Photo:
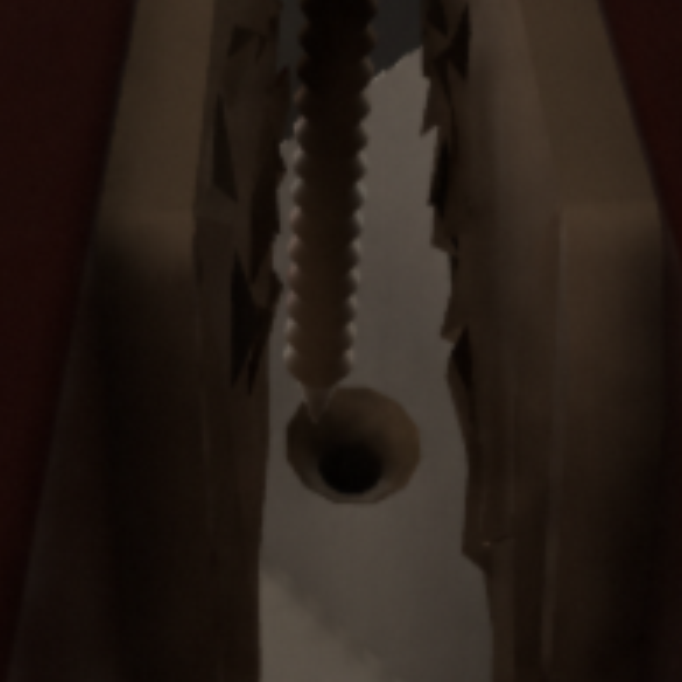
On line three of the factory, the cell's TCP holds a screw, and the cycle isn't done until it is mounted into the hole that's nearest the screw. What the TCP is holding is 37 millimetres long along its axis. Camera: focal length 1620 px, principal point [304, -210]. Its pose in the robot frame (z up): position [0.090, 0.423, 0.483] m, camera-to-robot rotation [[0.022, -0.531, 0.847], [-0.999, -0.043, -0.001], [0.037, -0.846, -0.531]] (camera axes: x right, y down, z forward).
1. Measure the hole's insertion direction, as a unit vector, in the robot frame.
[0.00, 0.00, -1.00]
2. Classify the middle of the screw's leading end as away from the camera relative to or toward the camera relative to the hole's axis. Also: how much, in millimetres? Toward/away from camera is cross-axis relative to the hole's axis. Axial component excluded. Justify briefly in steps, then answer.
Bottom at [315, 426], hole at [353, 443]
Gap along the axis ≈ 6.6 mm
Pushed straight in, it lands at [310, 503]
Its miss has a component of 64.2 px toward the camera
Scale that way ≈ 16.06 px/mm
Offset = 64.2 / 16.06 = 4.0 mm
Answer: toward, 4.0 mm
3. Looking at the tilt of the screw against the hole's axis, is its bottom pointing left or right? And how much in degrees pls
0°
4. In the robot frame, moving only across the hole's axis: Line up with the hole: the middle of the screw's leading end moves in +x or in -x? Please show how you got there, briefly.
Move right ≈ 2.1 mm, along [-0.06, -1.00, 0.00]
Move away from the camera ≈ 4.0 mm, along [1.00, -0.06, 0.00]
x: 2.1 × -0.06 + 4.0 × 1.0 = 3.9 mm
Answer: +x
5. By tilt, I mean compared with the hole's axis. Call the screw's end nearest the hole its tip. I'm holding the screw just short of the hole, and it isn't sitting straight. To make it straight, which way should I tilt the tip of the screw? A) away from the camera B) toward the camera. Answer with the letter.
A
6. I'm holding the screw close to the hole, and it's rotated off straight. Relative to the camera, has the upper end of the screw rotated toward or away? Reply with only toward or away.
away
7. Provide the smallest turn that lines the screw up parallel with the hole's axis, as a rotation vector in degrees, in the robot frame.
[0, -5, 0]
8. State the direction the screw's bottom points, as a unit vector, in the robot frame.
[-0.09, 0.00, -1.00]
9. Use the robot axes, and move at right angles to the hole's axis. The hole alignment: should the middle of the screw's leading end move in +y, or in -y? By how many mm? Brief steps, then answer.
Move right ≈ 2.1 mm, along [-0.06, -1.00, 0.00]
Move away from the camera ≈ 4.0 mm, along [1.00, -0.06, 0.00]
y: 2.1 × -1.0 + 4.0 × -0.06 = -2.3 mm
Answer: -y, 2.3 mm
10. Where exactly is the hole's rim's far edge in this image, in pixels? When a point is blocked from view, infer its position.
[356, 394]
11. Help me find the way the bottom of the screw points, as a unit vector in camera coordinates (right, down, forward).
[-0.04, 0.89, 0.46]
